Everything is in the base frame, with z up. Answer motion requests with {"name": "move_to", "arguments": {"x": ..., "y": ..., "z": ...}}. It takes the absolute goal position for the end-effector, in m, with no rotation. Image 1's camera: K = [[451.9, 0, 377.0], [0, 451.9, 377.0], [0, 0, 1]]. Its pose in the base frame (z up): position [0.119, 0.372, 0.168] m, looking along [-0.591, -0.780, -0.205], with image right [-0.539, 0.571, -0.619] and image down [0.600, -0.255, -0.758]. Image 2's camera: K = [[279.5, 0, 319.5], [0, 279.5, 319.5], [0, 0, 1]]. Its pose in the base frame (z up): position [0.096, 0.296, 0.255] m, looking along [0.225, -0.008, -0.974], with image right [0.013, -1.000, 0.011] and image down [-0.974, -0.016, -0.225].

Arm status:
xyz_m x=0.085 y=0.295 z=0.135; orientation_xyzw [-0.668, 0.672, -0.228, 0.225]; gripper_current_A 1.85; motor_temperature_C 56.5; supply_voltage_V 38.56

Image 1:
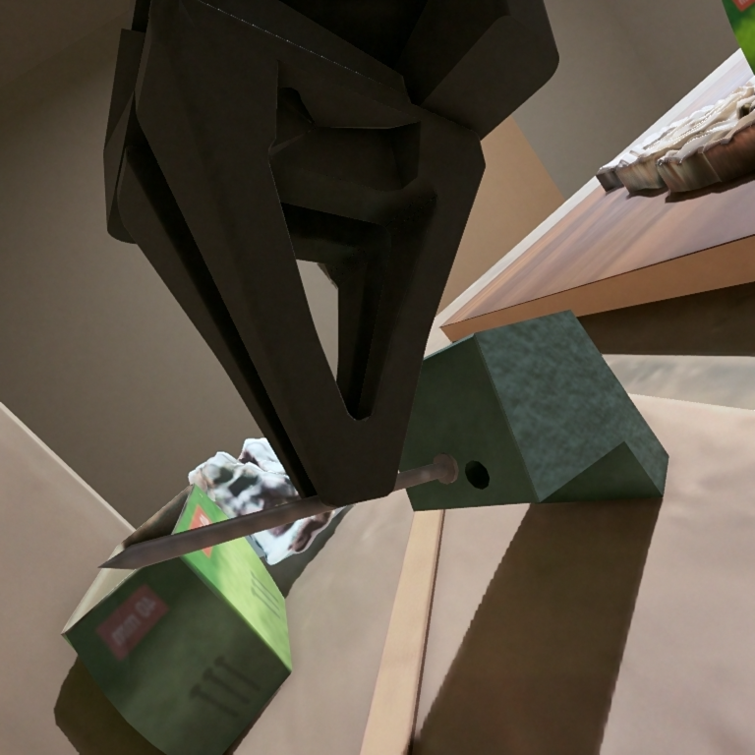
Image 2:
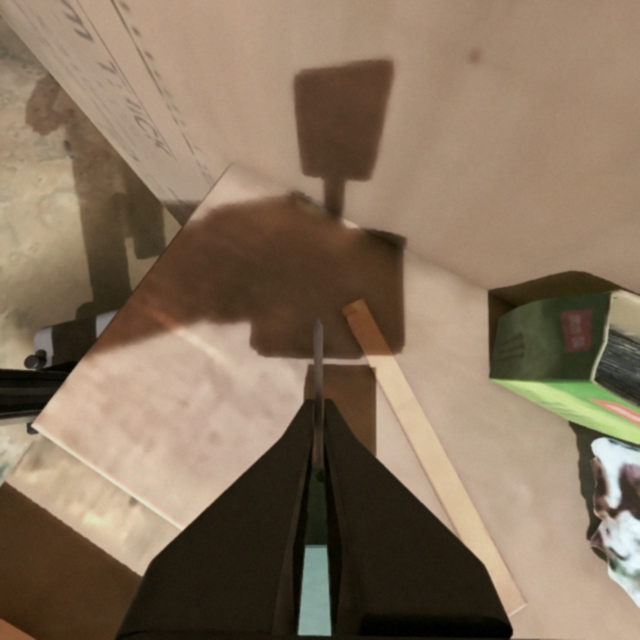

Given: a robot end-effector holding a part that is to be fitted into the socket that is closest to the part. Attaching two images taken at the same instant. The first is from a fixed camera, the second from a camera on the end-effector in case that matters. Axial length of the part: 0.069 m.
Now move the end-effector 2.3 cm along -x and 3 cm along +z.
{"name": "move_to", "arguments": {"x": 0.062, "y": 0.295, "z": 0.165}}
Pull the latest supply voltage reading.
38.56 V
